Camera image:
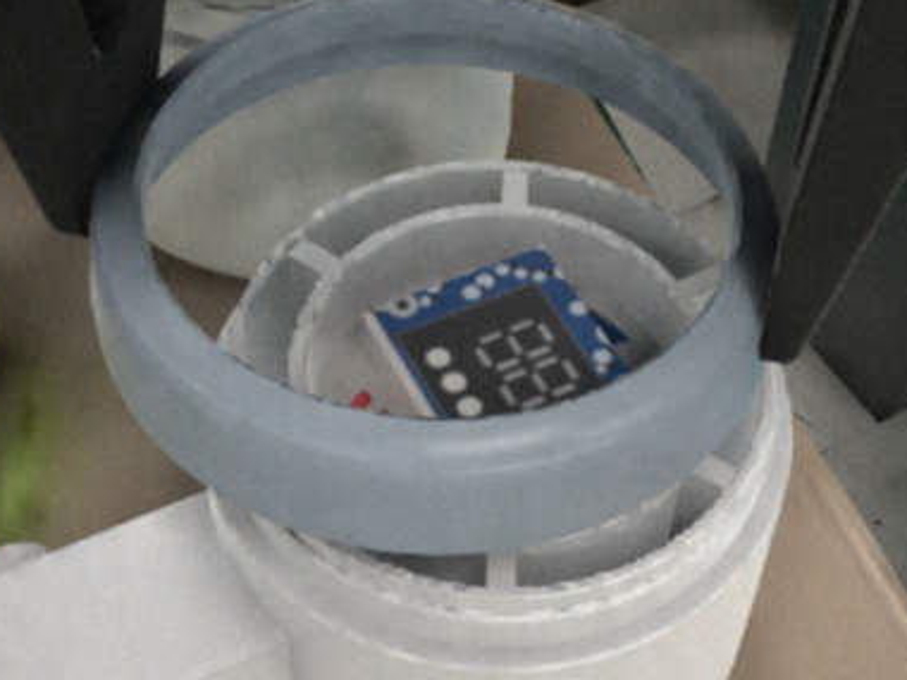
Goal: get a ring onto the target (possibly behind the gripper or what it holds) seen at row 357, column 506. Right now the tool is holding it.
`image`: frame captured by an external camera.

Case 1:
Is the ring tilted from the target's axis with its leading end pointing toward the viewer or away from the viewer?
toward
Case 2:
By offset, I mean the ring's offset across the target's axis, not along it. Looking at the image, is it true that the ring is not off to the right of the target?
Yes
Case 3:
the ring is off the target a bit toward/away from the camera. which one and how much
away, 1.6 mm
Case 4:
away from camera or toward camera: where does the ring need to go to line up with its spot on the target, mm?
toward camera, 1.6 mm
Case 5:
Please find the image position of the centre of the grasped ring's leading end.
[443, 277]
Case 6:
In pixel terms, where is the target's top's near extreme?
[502, 600]
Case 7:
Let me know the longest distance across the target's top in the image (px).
550
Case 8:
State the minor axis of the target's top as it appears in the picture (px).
440
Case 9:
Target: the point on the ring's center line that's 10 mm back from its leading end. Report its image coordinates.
[444, 197]
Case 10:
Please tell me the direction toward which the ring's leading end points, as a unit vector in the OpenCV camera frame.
[-0.11, 0.60, 0.79]
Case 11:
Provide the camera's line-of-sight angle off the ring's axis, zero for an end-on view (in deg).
42.5
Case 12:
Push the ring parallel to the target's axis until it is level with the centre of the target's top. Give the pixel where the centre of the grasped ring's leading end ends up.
[443, 342]
